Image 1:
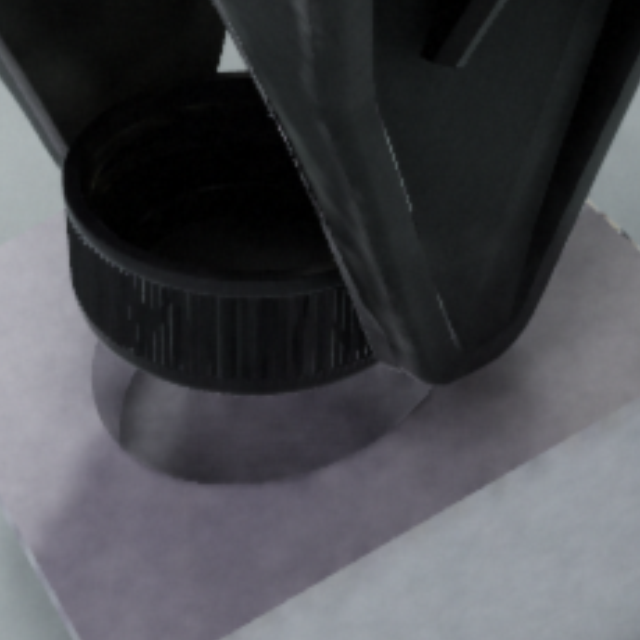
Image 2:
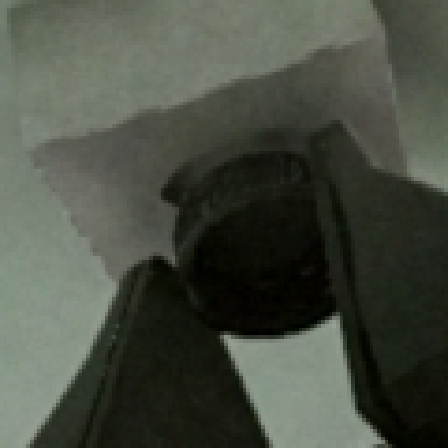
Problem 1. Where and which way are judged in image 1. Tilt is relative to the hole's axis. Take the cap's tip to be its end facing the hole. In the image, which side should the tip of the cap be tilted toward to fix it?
Right
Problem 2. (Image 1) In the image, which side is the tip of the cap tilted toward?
Left
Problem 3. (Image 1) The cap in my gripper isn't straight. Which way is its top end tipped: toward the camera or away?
Away from the camera.
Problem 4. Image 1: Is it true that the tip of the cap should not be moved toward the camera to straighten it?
Yes
